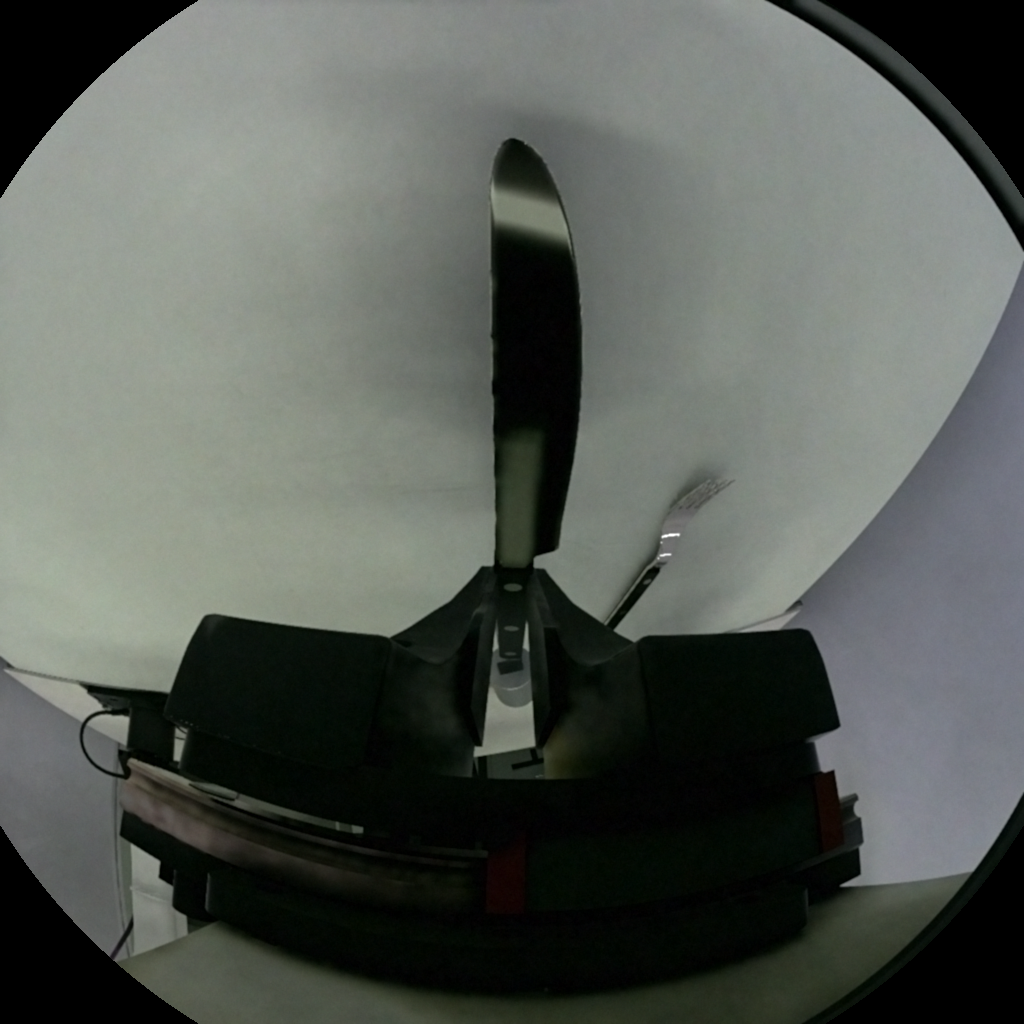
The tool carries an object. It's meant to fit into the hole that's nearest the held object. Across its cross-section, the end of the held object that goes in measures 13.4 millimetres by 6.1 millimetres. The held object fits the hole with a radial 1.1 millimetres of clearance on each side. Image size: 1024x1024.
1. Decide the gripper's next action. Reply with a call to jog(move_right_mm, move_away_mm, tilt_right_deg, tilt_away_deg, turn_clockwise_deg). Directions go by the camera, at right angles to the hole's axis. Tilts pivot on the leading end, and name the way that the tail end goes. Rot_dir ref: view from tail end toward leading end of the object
jog(-1.7, -6.1, -4, 8, -14)
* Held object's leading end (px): [510, 654]
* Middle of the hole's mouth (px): [510, 666]
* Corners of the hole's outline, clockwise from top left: [495, 662], [521, 656], [525, 669], [498, 675]
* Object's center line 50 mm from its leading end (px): [511, 628]
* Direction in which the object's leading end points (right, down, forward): [-0.02, 0.56, 0.83]
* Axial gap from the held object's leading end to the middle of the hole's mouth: 0.0022 m
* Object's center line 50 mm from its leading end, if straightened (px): [501, 617]
